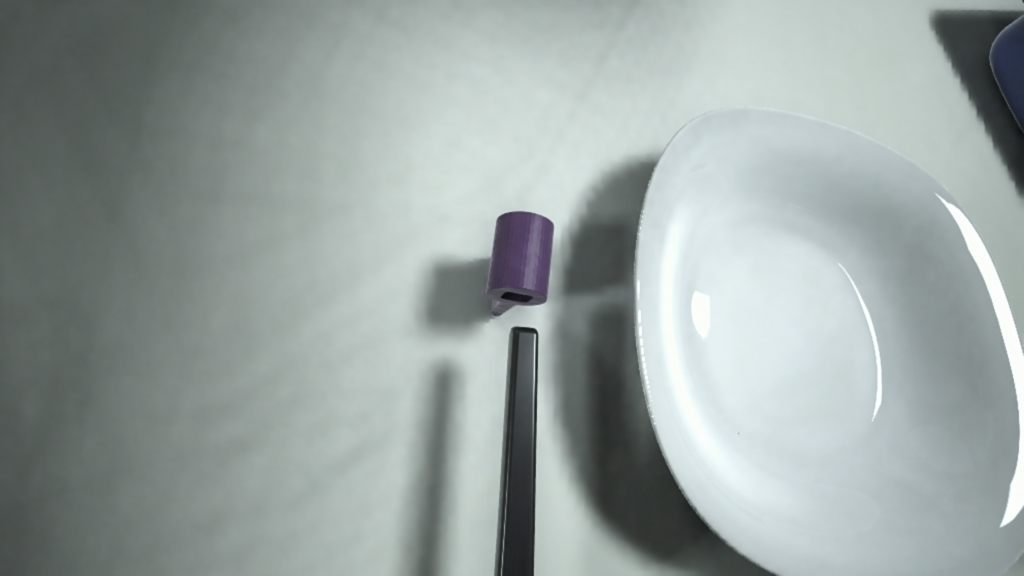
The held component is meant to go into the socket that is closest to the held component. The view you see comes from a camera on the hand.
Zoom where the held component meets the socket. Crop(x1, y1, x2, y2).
crop(430, 240, 630, 440)
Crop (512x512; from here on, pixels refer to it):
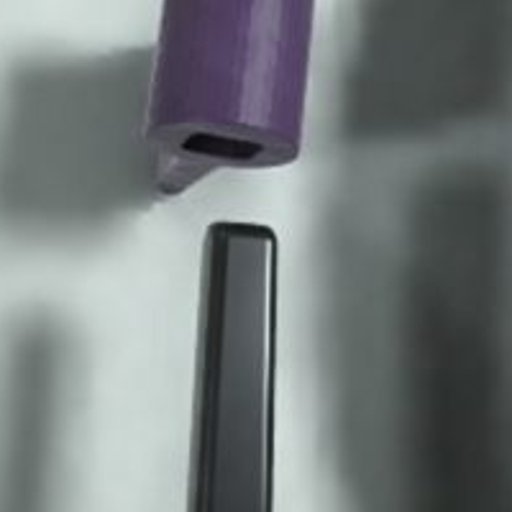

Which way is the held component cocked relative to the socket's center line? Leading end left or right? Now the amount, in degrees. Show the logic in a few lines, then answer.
Leading end at (240, 223)
30 mm back along its center line: (229, 453)
If it were straight, that would be at (214, 452)
The difference has a component of 15.2 px right
At about 7.79 px/mm, that's 15.2 / 7.79 = 2.0 mm
Its tail end leans asin(2.0 / 30) = 4° that way, so its leading end points left
Final answer: Left, 4 deg

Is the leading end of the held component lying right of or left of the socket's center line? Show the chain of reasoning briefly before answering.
Leading end at (240, 223), socket at (221, 147)
Gap along the axis ≈ 11.3 mm
Pushed straight in, it lands at (249, 144)
Its miss has a component of 27.4 px right
Scale that way ≈ 7.12 px/mm
Offset = 27.4 / 7.12 = 3.8 mm
Final answer: Right

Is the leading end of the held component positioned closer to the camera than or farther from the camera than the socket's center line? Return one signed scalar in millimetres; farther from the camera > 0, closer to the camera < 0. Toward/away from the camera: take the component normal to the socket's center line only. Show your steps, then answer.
Leading end at (240, 223), socket at (221, 147)
Gap along the axis ≈ 11.3 mm
Pushed straight in, it lands at (249, 144)
Its miss has a component of 6.1 px closer to the camera
Scale that way ≈ 1.93 px/mm
Offset = 6.1 / 1.93 = 3.2 mm
Final answer: -3.2

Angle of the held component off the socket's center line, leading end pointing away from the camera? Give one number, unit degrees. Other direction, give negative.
-1

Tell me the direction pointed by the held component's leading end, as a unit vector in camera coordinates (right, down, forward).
[0.05, -0.96, 0.27]

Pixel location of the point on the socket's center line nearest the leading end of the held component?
(212, 224)
